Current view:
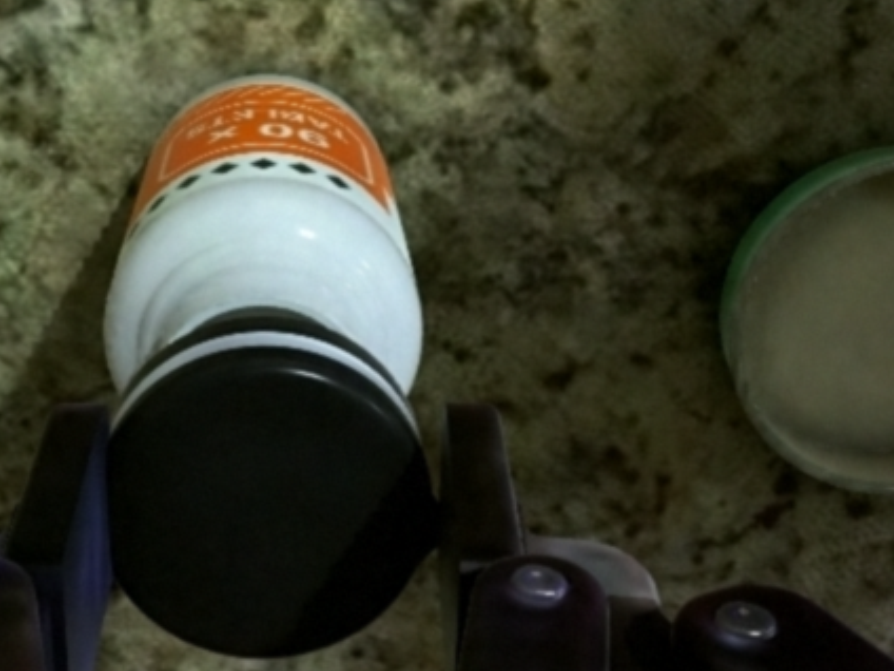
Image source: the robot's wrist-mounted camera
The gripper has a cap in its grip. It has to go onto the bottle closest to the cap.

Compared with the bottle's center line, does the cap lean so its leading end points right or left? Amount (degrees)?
1 degree left

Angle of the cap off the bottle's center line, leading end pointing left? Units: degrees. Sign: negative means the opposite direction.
1

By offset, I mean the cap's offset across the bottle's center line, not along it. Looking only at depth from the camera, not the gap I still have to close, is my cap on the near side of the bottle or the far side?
It's on the near side.

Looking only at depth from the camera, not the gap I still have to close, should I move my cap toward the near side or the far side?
Toward the far side.
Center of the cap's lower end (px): (263, 462)
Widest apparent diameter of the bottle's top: 223 px
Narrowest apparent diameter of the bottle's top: 201 px
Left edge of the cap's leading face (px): (104, 460)
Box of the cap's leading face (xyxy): [105, 315, 420, 600]
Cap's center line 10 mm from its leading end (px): (263, 501)
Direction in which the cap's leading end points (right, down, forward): [-0.01, -0.28, 0.96]
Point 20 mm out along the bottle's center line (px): (259, 468)
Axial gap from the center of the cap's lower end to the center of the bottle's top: 22.9 mm
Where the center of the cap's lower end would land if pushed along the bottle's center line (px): (264, 386)
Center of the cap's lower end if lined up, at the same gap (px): (259, 479)
